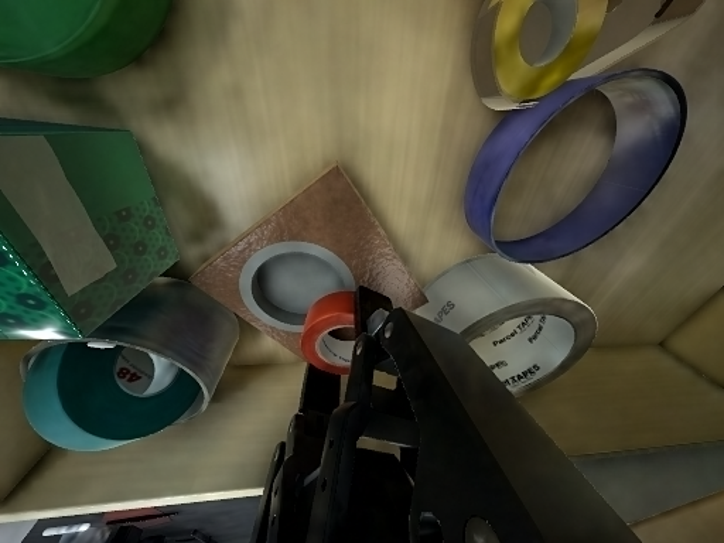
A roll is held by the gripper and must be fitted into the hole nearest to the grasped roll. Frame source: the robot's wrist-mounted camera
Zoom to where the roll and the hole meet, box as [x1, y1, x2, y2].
[180, 110, 490, 420]
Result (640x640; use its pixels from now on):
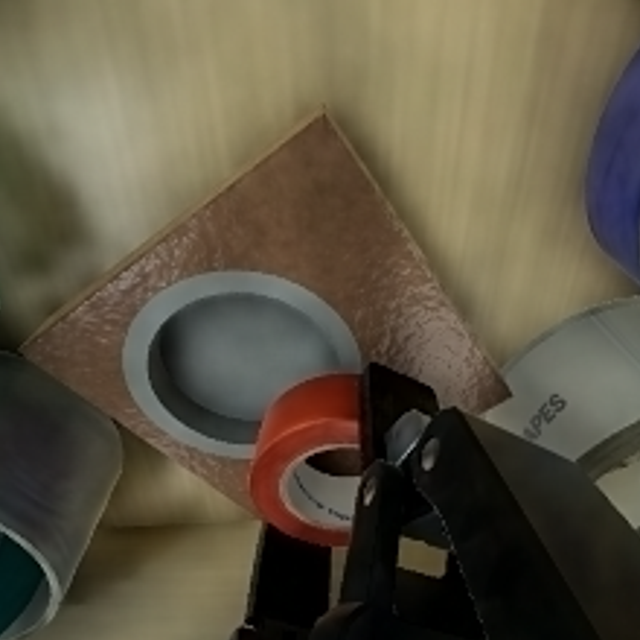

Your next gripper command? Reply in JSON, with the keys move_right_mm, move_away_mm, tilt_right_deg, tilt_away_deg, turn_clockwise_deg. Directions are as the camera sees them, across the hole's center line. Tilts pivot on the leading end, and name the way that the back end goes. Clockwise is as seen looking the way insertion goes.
{"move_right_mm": -30.3, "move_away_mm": -20.2, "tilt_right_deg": 4, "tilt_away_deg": 0, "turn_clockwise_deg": 0}

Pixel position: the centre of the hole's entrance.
(247, 377)

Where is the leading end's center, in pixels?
(346, 441)

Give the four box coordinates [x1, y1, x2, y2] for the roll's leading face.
[261, 372, 430, 497]

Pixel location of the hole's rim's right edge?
(341, 380)

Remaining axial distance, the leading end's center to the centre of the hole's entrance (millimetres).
4.8 mm

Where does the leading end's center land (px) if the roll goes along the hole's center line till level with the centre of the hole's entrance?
(345, 430)

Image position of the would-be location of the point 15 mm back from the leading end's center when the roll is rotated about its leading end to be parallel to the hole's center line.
(349, 479)

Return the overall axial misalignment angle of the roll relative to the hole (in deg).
4°
